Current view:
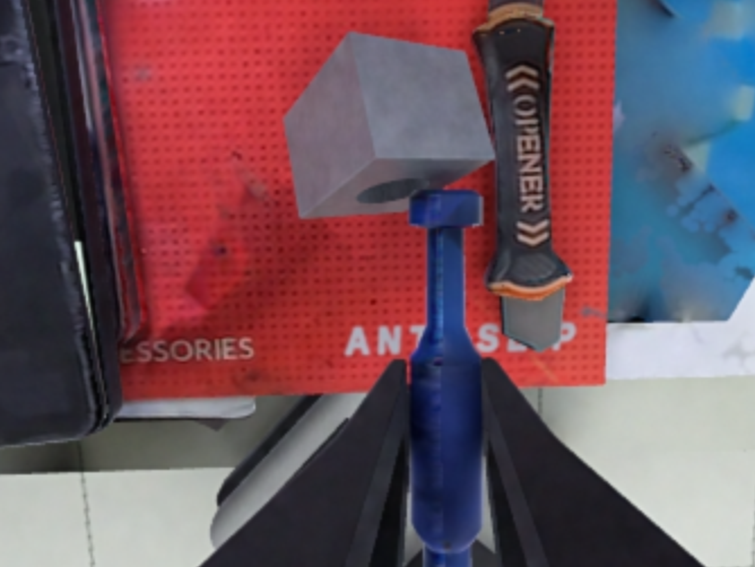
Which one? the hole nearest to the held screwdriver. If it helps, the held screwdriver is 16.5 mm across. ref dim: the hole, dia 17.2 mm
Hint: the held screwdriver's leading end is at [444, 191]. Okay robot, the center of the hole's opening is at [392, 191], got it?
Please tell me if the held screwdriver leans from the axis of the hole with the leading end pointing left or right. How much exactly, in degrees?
Right, 13°

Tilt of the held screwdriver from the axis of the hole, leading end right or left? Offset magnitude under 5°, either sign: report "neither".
Right

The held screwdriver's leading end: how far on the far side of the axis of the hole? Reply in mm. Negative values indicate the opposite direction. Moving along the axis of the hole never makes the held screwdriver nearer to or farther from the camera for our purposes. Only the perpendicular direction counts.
-1.9

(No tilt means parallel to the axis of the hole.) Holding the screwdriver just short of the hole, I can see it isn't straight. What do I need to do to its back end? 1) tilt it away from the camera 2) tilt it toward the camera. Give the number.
2

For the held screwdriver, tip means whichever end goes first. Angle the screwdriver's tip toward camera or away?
away

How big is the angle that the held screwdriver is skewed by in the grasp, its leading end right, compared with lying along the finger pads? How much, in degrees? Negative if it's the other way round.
+2

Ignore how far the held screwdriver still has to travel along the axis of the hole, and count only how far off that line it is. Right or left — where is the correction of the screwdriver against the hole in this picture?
Left

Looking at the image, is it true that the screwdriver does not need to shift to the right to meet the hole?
Yes
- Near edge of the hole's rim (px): [388, 181]
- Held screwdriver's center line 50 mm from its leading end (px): [446, 420]
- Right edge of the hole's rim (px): [429, 183]
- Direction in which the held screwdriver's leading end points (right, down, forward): [0.00, -1.00, 0.09]
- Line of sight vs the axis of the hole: 75°
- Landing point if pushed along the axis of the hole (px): [441, 178]
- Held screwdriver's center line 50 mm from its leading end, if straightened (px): [504, 427]
